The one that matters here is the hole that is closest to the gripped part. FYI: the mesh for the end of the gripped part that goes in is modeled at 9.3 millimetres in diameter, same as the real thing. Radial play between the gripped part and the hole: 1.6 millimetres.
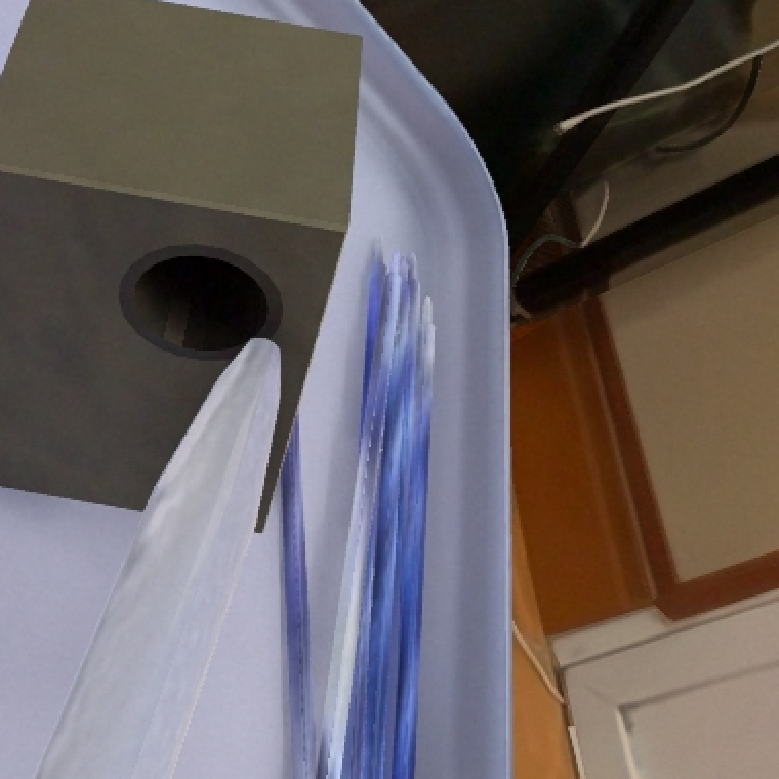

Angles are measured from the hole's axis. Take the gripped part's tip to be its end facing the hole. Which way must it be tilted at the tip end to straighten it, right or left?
left
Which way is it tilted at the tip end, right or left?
right
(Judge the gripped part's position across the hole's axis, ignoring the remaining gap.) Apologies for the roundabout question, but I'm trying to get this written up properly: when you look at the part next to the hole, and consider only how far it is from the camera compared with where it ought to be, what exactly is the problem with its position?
It's too far from the camera
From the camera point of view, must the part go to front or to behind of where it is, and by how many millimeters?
To front, 3.9 mm
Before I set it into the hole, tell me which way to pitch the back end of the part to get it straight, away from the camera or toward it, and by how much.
Toward the camera by 7°
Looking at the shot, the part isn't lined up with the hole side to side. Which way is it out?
Right
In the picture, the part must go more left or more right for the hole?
More left
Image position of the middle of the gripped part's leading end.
[264, 348]
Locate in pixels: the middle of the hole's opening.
[200, 304]
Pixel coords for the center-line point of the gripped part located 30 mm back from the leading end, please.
[157, 632]
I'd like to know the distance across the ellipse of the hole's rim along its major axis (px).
136 px
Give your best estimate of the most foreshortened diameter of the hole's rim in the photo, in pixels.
93 px
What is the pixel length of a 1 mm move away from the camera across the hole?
7.4
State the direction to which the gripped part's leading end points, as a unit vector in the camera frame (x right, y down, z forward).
[0.32, -0.73, 0.60]
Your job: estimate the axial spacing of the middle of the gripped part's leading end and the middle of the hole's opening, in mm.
0.7 mm
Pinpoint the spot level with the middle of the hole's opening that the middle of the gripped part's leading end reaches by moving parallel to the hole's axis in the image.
[264, 343]
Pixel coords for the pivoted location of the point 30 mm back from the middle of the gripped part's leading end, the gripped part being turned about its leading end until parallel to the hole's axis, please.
[228, 629]
